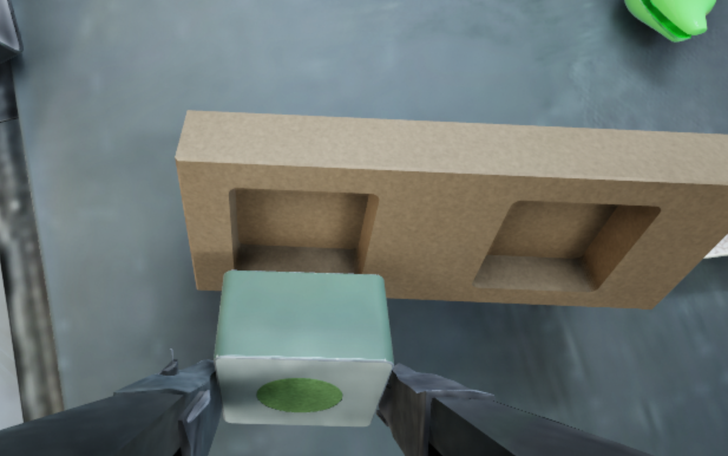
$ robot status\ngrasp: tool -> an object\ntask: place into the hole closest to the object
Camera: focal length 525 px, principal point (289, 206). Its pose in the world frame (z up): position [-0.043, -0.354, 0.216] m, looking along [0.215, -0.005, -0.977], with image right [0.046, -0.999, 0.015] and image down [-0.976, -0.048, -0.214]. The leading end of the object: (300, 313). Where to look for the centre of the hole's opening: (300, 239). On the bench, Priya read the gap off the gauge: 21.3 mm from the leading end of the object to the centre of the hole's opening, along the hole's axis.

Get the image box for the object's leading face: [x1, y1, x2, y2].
[223, 268, 385, 349]
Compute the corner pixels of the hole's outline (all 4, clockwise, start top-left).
(228, 187), (380, 194), (360, 282), (234, 277)
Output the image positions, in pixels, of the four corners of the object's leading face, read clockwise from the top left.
(223, 268), (385, 273), (363, 349), (232, 345)
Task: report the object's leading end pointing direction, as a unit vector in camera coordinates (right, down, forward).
[0.02, -0.74, 0.67]
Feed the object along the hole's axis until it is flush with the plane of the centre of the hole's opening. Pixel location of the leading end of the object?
(301, 247)
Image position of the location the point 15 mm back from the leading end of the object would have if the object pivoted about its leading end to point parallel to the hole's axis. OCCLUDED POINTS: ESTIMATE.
(300, 368)
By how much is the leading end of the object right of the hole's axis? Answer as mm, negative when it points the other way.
0
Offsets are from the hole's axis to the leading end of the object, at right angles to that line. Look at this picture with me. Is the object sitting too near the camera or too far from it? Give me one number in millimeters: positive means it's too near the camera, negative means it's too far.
-4 mm
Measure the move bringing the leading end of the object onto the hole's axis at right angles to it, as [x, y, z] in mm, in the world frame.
[1.8, 0.5, 3.1]
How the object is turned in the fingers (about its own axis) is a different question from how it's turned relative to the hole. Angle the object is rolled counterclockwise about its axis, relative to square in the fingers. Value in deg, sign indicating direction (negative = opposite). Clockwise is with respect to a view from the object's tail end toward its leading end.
-1
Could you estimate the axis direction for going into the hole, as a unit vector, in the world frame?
[0.86, 0.00, -0.51]
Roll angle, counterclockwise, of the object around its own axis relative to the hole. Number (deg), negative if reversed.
0
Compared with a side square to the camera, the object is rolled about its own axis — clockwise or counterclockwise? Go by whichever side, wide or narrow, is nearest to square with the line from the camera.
Clockwise
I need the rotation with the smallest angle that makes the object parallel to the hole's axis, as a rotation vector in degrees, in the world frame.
[0, 1, 0]
